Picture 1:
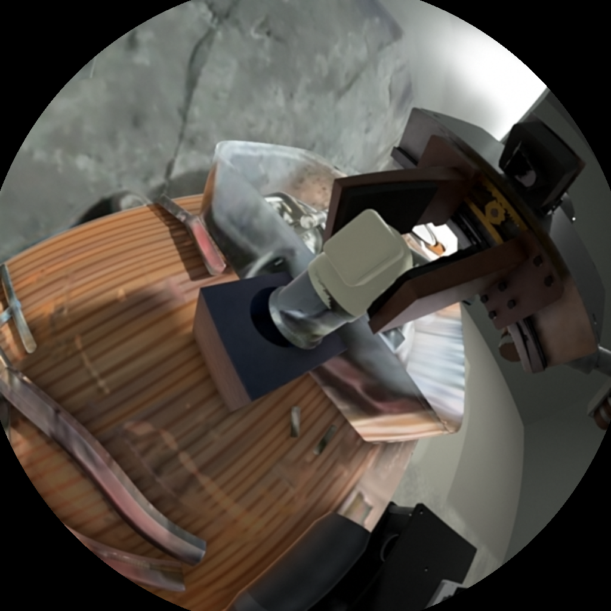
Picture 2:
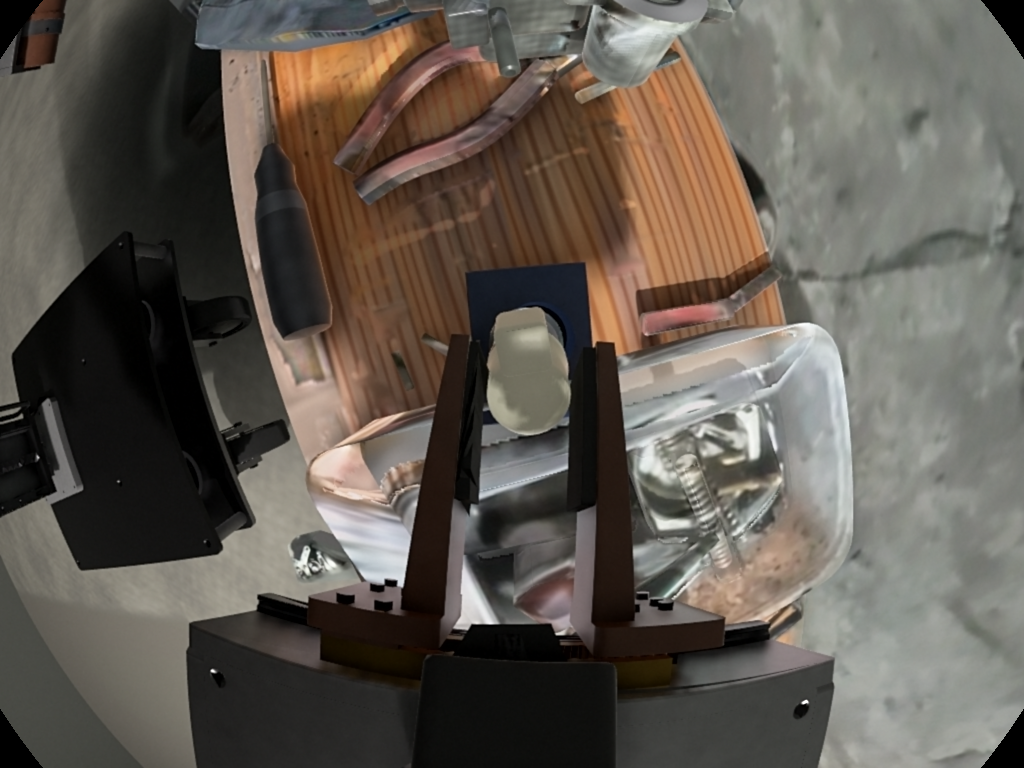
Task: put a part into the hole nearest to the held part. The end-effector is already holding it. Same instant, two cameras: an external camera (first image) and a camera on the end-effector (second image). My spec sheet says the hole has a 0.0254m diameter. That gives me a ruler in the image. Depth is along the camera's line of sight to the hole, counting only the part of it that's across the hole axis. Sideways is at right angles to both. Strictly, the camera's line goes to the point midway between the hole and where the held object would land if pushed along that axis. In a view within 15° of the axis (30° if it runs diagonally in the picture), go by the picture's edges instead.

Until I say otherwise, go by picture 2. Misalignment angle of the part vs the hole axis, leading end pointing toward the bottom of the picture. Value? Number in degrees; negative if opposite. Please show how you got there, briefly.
Leading end at [526, 343]
30 mm back along its center line: [528, 384]
If it were straight, that would be at [529, 347]
The difference has a component of 37.4 px toward the bottom of the picture
At about 3.86 px/mm, that's 37.4 / 3.86 = 9.7 mm
Its back end leans asin(9.7 / 30) = 19° that way, so its leading end points toward the top of the picture
Answer: -19

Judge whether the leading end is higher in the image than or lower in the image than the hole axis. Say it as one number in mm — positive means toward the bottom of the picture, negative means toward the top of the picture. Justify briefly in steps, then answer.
Leading end at [526, 343], hole at [537, 339]
Gap along the axis ≈ 4.9 mm
Pushed straight in, it lands at [525, 342]
Its miss has a component of 3.3 px toward the bottom of the picture
Scale that way ≈ 2.95 px/mm
Offset = 3.3 / 2.95 = 1.1 mm
Answer: +1.1

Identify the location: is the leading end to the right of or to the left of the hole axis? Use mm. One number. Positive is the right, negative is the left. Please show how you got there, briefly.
Leading end at [526, 343], hole at [537, 339]
Gap along the axis ≈ 4.9 mm
Pushed straight in, it lands at [525, 342]
Its miss has a component of 11.9 px to the left
Scale that way ≈ 2.96 px/mm
Offset = 11.9 / 2.96 = 4.0 mm
Answer: -4.0

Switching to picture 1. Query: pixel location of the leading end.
[295, 317]

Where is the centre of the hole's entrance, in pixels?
[283, 315]

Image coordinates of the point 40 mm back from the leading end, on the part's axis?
[393, 246]

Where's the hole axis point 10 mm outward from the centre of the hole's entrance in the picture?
[295, 300]

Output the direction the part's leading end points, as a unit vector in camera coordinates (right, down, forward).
[-0.71, 0.53, 0.47]

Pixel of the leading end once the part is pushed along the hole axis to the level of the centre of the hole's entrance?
[289, 324]
